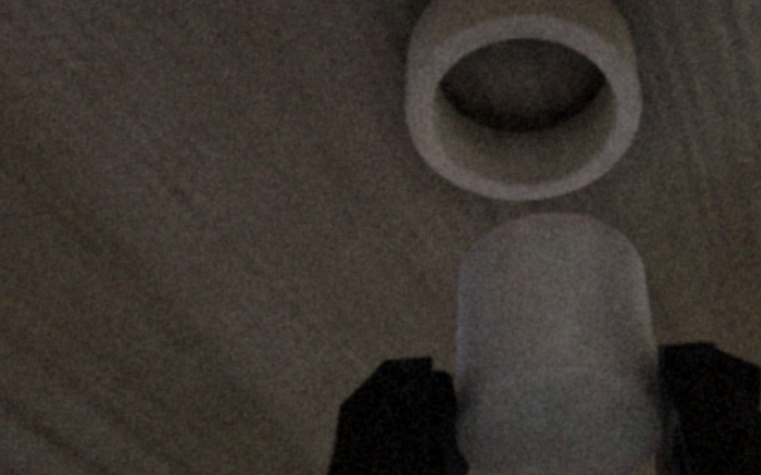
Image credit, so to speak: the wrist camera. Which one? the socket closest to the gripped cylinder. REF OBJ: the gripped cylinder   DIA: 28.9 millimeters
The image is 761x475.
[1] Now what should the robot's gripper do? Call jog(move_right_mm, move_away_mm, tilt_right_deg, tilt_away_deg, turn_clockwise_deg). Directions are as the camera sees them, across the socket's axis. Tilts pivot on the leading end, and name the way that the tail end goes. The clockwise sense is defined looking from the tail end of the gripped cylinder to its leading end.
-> jog(-2.9, -3.2, 0, 4, 0)
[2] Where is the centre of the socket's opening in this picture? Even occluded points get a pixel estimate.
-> [524, 117]
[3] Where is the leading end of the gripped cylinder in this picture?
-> [551, 281]
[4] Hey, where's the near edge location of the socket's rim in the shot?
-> [518, 39]
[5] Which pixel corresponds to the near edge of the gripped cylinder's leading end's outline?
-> [548, 211]
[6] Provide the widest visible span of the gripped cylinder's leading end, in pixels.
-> 185
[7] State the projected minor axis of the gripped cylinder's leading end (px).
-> 131
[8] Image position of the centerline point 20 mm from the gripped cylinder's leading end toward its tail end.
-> [557, 380]
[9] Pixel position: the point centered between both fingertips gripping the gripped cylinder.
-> [557, 387]
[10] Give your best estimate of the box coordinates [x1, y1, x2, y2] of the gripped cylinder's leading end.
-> [458, 211, 644, 343]
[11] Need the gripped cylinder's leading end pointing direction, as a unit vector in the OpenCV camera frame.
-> [-0.04, -0.75, 0.66]
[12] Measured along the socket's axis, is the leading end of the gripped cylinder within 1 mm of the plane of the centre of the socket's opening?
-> no
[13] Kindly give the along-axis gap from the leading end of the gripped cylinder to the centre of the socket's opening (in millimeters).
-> 35
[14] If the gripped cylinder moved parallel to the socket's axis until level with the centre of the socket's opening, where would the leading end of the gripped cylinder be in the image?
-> [541, 130]
